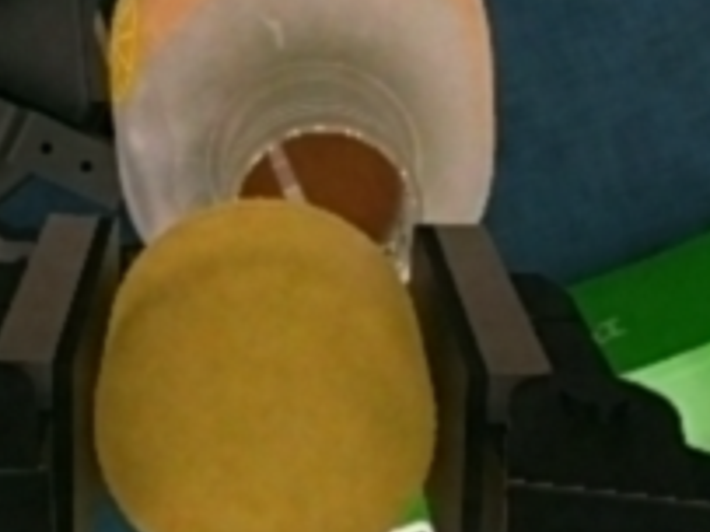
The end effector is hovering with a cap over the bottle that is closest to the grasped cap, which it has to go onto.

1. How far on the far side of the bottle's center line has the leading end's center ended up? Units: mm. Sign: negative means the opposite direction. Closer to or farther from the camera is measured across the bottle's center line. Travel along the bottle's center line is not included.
-4.9
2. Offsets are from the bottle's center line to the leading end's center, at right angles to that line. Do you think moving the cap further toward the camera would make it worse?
Yes
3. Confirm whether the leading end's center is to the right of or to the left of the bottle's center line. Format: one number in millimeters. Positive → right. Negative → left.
-8.6
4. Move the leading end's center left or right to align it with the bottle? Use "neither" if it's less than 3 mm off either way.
Right
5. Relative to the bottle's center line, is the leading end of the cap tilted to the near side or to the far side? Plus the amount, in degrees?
1.8° to the far side
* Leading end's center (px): (262, 345)
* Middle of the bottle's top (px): (323, 217)
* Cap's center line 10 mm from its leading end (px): (263, 389)
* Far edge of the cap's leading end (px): (282, 488)
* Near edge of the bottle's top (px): (311, 120)
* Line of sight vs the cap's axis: 23.5°
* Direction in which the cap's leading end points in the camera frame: [0.04, -0.18, 0.98]
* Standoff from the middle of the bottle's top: 45.6 mm
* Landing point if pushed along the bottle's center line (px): (251, 189)
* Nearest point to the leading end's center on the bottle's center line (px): (355, 379)
